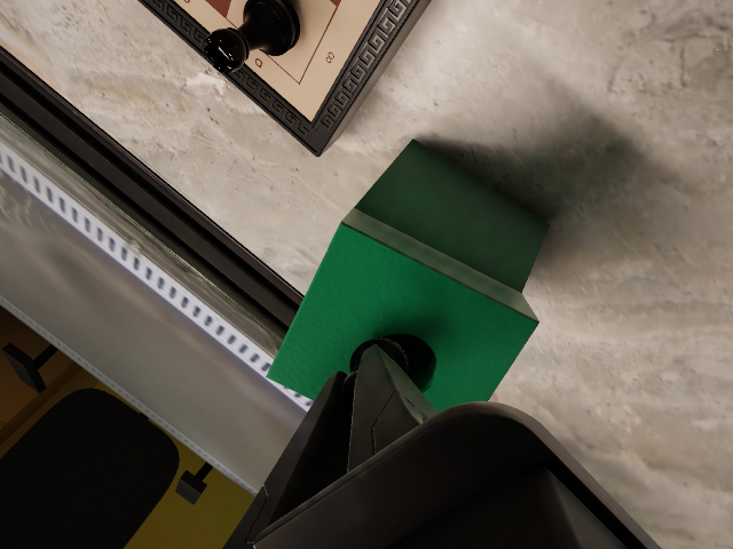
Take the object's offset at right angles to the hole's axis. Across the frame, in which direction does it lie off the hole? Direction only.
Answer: left

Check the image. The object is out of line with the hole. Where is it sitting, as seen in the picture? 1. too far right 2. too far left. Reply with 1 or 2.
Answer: 2

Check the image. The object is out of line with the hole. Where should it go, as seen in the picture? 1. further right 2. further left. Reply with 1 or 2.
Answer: 1

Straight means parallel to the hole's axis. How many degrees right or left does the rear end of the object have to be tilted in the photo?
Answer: 11° right.

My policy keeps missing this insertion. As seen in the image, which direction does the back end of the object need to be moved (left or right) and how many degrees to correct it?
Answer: Right, 11 degrees

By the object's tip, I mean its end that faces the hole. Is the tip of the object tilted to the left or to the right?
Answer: The tip is tilted to the right.

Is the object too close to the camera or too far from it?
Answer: Too close

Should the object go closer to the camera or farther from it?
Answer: Farther

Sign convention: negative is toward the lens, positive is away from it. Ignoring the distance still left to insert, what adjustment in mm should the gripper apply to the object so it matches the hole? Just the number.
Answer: 1.1

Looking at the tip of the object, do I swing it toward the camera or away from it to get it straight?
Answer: Toward

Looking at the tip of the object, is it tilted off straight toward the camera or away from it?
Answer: Away

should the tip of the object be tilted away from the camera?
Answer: no
